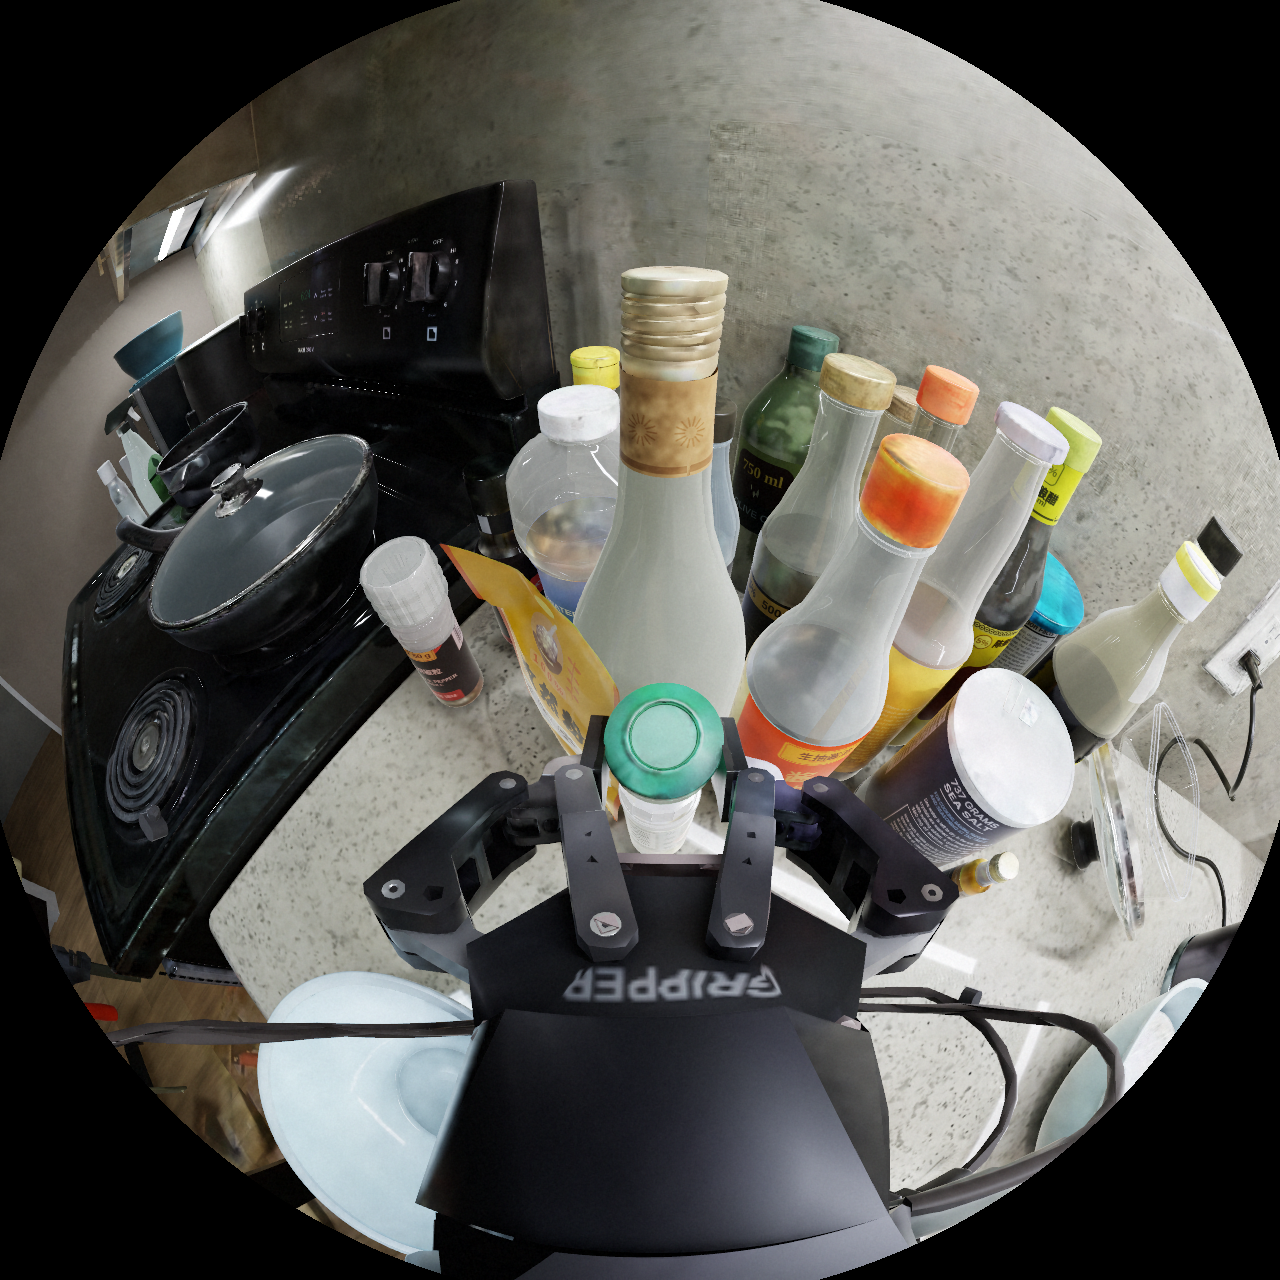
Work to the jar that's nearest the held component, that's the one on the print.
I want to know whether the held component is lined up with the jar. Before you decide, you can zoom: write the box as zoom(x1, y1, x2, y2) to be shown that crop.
zoom(580, 660, 760, 840)
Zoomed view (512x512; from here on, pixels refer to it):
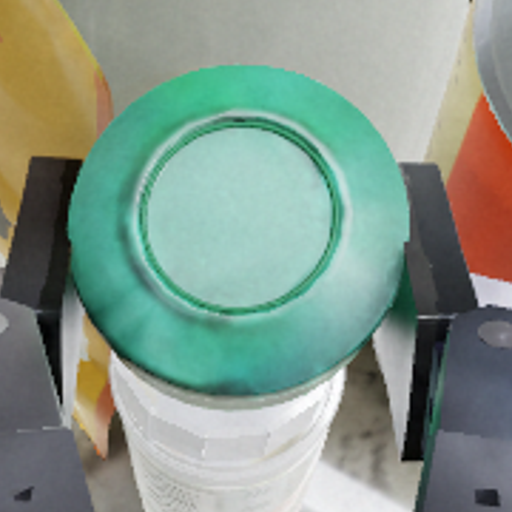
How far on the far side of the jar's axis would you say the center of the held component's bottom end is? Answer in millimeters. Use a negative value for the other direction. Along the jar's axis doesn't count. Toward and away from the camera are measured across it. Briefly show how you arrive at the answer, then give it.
Lower end at (238, 257), jar at (227, 326)
Gap along the axis ≈ 31.6 mm
Pushed straight on, it lands at (229, 337)
Its miss has a component of 11.1 px toward the camera
Scale that way ≈ 6.15 px/mm
Offset = 11.1 / 6.15 = 1.8 mm
Answer: -1.8
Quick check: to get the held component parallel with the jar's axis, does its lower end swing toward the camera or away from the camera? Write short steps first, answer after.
If it were straight, the held component would be seen about 23° from end-on
It's seen about 16° from end-on
Its upper end leans 23 - 16 = 7° toward the camera, so its lower end points away from the camera
Answer: Toward
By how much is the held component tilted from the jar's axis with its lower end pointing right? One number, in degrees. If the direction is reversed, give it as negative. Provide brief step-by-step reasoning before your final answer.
Lower end at (238, 257)
10 mm back along its center line: (242, 235)
If it were straight, that would be at (242, 226)
The difference has a component of 1.5 px right
At about 8.18 px/mm, that's 1.5 / 8.18 = 0.2 mm
Its upper end leans asin(0.2 / 10) = 1° that way, so its lower end points left
Answer: -1
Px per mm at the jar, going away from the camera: 6.1
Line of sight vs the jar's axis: 20°
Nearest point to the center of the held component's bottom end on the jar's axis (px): (236, 244)
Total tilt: 7°
